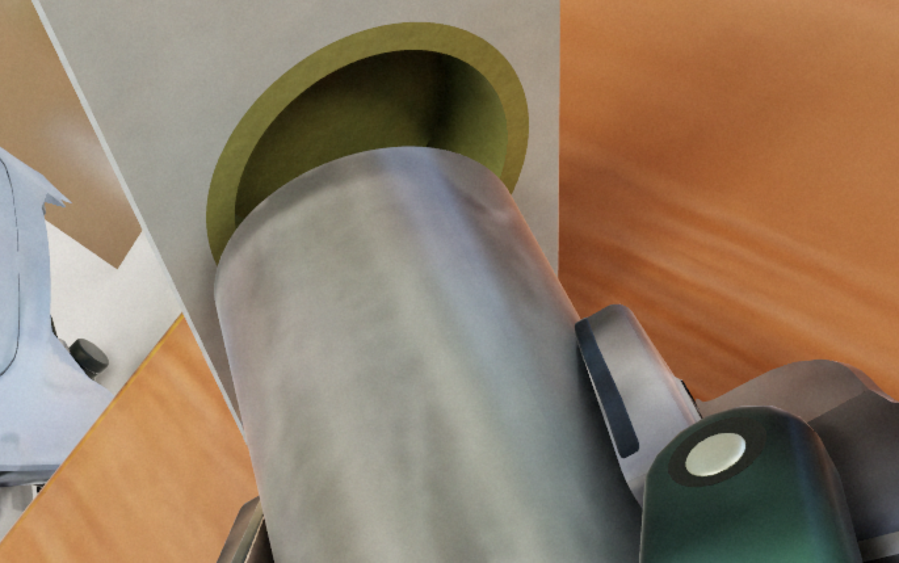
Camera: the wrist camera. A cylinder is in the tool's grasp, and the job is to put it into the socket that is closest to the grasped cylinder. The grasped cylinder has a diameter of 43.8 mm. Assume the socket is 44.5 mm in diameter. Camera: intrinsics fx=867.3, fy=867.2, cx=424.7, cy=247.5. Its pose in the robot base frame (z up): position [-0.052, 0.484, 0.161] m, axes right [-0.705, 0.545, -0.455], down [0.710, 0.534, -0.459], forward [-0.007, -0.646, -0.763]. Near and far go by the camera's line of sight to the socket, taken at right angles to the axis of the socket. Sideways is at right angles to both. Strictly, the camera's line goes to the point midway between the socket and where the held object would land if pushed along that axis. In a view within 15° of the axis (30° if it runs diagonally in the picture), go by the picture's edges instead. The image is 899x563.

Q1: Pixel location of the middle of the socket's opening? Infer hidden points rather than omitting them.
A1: [379, 187]

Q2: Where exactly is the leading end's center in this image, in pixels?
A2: [372, 268]

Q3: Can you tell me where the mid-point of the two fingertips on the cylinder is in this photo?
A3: [470, 469]

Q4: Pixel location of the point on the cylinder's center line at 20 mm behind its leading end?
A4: [416, 382]

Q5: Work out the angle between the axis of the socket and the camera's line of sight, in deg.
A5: 45 degrees

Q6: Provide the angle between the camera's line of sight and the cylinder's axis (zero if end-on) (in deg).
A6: 50 degrees

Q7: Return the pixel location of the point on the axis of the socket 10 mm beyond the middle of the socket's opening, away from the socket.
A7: [410, 226]

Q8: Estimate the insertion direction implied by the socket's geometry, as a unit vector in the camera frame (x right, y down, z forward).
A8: [-0.47, -0.60, 0.64]

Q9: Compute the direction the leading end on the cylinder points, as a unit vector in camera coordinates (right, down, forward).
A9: [-0.32, -0.70, 0.64]

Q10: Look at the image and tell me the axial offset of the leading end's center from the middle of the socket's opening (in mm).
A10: 11.5 mm

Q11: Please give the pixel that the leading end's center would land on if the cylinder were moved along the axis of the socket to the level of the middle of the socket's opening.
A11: [339, 221]

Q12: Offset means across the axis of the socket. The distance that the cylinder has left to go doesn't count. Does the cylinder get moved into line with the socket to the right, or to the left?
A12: right

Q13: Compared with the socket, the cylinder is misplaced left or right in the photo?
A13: Left

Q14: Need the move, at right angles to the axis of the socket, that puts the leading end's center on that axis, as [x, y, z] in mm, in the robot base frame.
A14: [-7.9, 0.8, -0.2]

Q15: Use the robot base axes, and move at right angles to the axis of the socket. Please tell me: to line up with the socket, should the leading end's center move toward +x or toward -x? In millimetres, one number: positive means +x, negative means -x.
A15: -7.9

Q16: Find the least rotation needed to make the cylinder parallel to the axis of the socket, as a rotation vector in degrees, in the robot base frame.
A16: [-1, 0, 10]

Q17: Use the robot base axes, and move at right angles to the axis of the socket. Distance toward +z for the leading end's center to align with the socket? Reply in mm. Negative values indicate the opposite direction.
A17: -0.2

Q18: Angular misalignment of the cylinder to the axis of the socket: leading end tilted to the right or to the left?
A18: Right

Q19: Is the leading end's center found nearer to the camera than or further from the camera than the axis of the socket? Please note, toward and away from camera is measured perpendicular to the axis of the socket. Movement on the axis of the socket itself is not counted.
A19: Further
